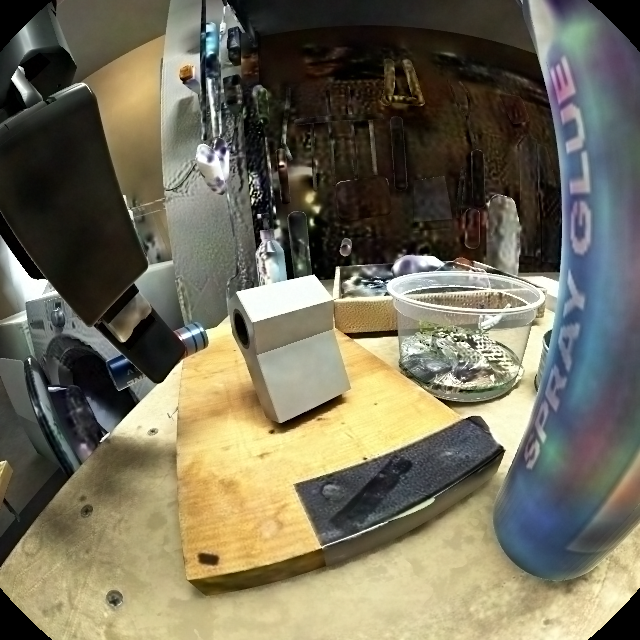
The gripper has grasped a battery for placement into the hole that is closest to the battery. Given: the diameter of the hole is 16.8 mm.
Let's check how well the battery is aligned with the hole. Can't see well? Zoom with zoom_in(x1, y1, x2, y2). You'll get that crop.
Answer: zoom_in(110, 240, 280, 410)
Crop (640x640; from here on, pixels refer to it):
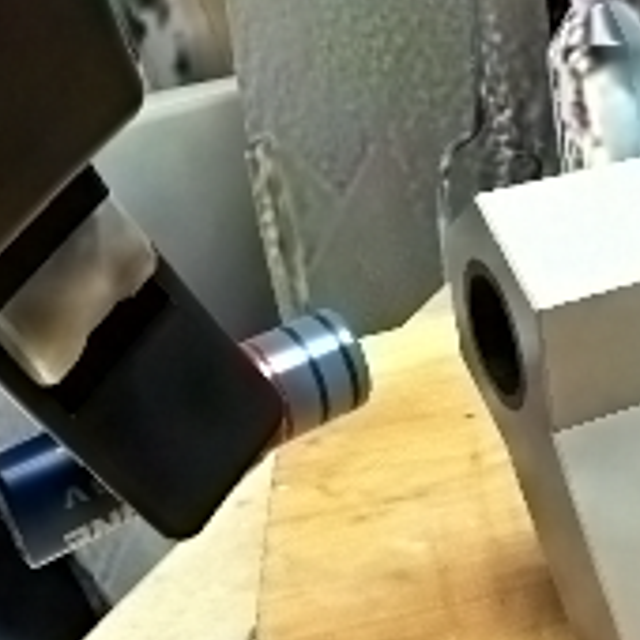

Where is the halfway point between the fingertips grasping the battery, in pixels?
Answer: [198, 454]

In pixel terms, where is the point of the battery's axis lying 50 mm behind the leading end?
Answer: [9, 512]

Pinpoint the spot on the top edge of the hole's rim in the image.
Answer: [475, 273]

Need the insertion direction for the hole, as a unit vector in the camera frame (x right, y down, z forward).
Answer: [0.80, -0.26, 0.54]

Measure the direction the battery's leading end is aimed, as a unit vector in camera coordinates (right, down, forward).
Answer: [0.59, -0.33, 0.73]

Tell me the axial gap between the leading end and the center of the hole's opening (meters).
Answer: 0.0177 m

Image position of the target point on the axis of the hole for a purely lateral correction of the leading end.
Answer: [366, 372]

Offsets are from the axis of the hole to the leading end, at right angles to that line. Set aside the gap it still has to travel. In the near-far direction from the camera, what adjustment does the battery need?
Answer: Move it nearer the camera.

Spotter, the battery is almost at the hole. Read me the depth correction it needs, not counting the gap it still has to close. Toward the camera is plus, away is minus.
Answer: +7.1 mm

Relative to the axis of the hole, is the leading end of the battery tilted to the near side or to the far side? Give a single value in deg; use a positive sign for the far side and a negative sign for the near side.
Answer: 16

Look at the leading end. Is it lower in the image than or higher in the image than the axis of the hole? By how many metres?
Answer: Higher, 0.0029 m

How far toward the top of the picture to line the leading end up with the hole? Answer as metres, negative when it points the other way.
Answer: -0.0029
